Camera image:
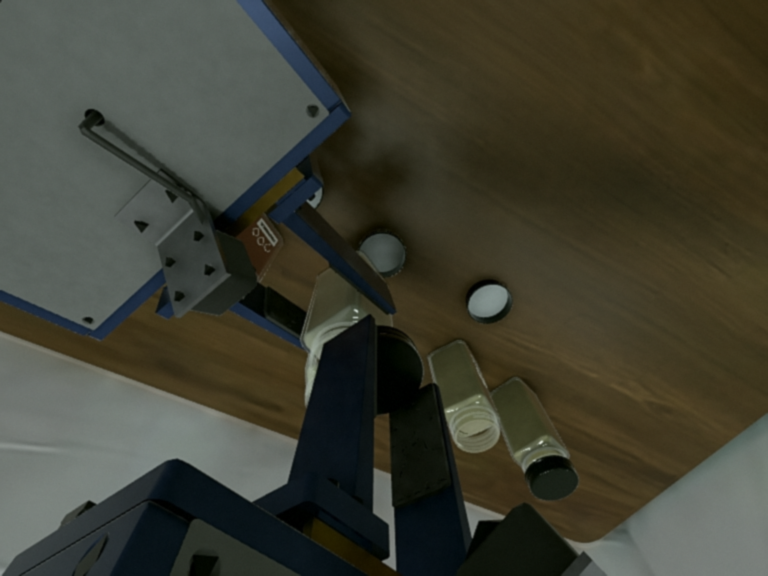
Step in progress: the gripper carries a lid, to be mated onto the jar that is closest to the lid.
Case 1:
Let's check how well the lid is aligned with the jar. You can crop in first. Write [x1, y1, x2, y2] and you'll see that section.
[270, 240, 530, 500]
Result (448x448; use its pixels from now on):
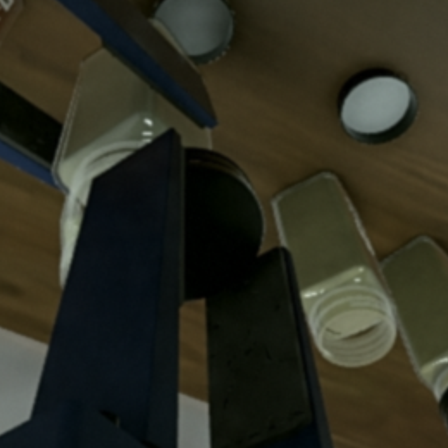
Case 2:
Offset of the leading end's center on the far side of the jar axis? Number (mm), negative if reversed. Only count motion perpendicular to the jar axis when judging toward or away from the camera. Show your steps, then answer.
Leading end at [182, 214], jar at [131, 222]
Gap along the axis ≈ 5.0 mm
Pushed straight on, it lands at [182, 203]
Its miss has a component of 20.0 px nearer to the camera
Scale that way ≈ 2.88 px/mm
Offset = 20.0 / 2.88 = 6.9 mm
=> -6.9
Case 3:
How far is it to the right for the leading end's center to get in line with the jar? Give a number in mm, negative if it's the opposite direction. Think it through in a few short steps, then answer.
Leading end at [182, 214], jar at [131, 222]
Gap along the axis ≈ 5.0 mm
Pushed straight on, it lands at [182, 203]
Its miss has a component of 50.0 px to the right
Scale that way ≈ 3.53 px/mm
Offset = 50.0 / 3.53 = 14.2 mm
=> -14.2
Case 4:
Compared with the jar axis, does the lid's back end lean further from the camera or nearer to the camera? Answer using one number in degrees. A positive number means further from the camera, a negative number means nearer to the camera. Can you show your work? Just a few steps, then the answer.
Leading end at [182, 214]
10 mm back along its center line: [189, 234]
If it were straight, that would be at [183, 237]
The difference has a component of 3.1 px nearer to the camera
At about 3.07 px/mm, that's 3.1 / 3.07 = 1.0 mm
Its back end leans asin(1.0 / 10) = 6° that way, so its leading end points further from the camera
=> -6
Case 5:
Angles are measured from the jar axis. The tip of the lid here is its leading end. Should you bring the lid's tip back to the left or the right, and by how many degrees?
The right, 10°
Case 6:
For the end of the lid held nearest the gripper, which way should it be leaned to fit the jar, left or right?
left
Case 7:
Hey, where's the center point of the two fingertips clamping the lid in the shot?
[195, 220]
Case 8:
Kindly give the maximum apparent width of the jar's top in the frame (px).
126 px
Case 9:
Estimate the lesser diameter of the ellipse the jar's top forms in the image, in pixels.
101 px
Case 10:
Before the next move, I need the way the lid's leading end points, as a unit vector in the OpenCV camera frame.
[-0.21, -0.34, 0.92]
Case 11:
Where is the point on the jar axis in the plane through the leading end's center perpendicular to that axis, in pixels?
[130, 233]
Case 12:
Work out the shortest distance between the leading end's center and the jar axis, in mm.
15.8 mm
